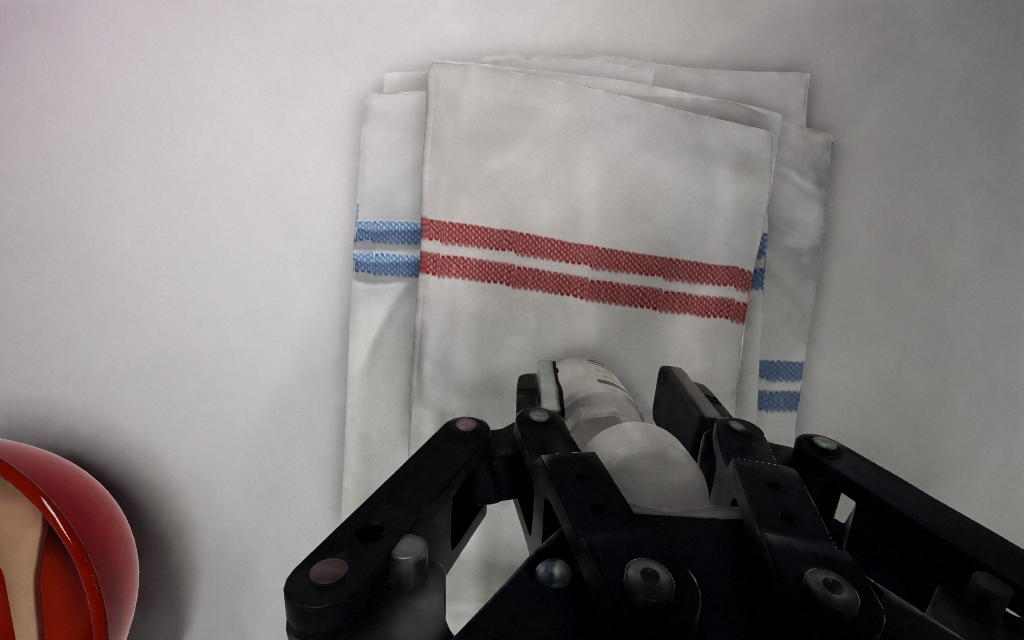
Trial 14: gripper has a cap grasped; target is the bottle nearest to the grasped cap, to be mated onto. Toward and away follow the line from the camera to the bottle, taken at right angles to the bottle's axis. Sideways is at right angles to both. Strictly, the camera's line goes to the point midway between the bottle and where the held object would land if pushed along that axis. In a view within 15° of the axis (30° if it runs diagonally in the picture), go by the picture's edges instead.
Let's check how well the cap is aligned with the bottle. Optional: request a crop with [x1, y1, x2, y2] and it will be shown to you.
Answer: [450, 370, 700, 620]
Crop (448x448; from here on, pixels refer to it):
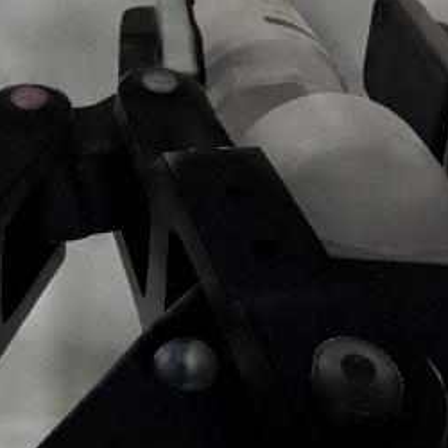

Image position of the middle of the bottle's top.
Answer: [275, 148]

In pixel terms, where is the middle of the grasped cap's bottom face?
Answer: [328, 209]

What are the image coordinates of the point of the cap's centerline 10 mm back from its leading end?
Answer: [347, 233]

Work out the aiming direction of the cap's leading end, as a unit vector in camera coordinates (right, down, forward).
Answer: [0.00, 0.03, 1.00]

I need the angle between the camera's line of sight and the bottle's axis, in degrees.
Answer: 21

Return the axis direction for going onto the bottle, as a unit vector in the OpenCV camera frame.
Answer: [0.01, -0.06, 1.00]

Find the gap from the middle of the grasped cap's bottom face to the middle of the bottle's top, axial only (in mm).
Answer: 30.1

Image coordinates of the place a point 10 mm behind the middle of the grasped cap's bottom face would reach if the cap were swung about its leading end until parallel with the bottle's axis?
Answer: [346, 240]

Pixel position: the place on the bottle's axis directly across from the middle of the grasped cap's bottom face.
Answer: [312, 218]

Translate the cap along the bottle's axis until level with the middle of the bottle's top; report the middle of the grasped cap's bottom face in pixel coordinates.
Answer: [288, 141]

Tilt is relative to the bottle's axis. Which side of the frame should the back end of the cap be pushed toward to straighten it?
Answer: Left

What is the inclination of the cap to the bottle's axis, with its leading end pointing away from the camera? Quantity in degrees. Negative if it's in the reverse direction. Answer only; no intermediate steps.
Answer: 4

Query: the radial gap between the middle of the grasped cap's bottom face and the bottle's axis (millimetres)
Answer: 2.7
